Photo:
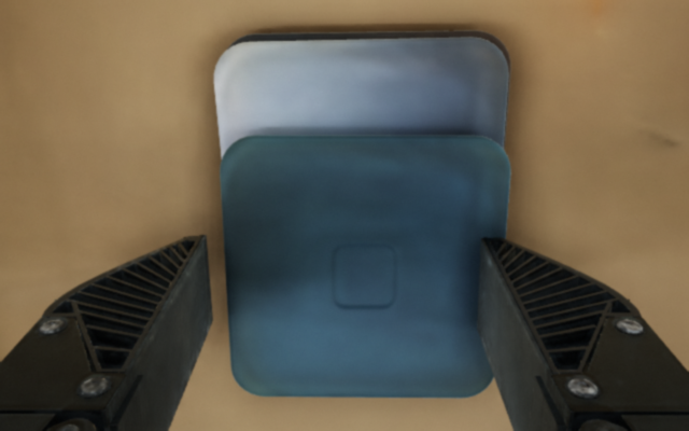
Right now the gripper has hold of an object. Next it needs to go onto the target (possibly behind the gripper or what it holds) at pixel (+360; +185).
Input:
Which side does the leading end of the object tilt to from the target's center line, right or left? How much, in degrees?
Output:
1° left

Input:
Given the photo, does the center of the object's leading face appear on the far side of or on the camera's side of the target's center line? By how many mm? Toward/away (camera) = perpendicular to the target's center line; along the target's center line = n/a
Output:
22.7 mm to the far side

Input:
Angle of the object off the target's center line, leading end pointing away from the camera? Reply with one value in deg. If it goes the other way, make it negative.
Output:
5

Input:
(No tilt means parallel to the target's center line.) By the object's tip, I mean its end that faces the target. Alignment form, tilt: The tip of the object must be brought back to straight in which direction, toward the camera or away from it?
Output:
The tip must be brought back 5° toward the camera.

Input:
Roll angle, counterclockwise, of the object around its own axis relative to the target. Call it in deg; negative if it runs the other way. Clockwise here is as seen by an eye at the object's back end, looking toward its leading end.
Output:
-1

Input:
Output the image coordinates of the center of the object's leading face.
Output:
(363, 272)

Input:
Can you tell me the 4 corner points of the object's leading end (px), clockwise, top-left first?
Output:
(218, 134), (512, 135), (492, 395), (233, 393)

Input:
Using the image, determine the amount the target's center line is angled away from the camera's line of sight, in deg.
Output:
18

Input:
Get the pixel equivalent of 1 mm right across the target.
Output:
3.8

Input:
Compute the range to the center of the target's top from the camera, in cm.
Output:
16.2 cm

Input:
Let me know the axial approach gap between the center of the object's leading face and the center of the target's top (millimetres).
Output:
5.7

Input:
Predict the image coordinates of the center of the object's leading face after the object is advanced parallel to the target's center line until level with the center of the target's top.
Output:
(363, 263)
